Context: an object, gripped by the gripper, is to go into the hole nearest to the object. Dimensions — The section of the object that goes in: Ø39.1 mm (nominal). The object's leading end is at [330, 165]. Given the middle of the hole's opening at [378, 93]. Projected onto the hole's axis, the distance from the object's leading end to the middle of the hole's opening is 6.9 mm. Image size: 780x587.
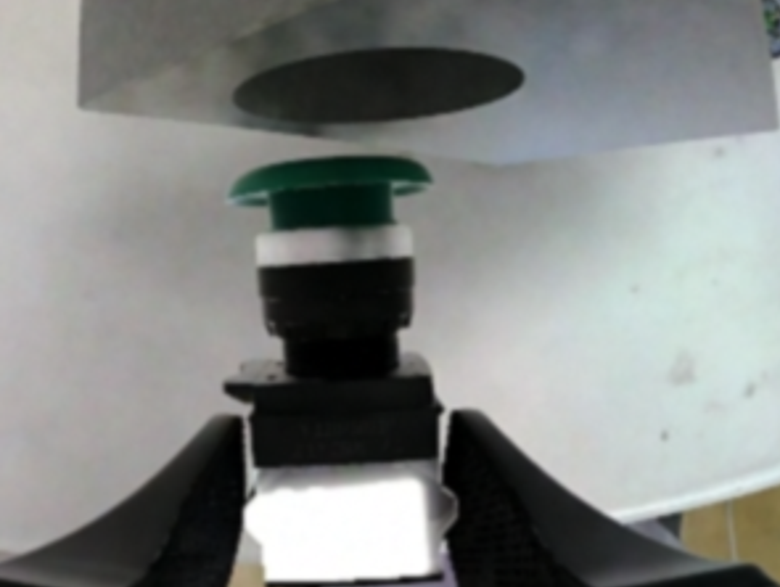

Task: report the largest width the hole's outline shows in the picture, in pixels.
292 px

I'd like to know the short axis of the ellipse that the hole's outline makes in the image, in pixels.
73 px

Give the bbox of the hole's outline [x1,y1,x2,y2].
[232, 47, 524, 123]

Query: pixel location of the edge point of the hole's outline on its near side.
[384, 48]

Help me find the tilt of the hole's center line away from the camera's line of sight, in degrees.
76°

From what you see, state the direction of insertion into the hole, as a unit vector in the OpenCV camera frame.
[-0.06, -1.00, 0.03]

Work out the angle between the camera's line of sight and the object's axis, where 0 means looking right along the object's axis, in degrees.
82°

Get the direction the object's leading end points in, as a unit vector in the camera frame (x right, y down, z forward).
[-0.06, -1.00, 0.03]

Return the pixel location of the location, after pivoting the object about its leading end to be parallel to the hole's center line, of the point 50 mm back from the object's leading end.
[347, 428]

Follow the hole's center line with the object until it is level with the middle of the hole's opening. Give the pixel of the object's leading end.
[328, 129]

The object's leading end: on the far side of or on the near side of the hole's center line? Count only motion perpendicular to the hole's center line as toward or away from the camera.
far side

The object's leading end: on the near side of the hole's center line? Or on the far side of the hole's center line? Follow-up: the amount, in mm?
far side, 25.3 mm

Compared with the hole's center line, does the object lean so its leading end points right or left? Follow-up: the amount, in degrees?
0°
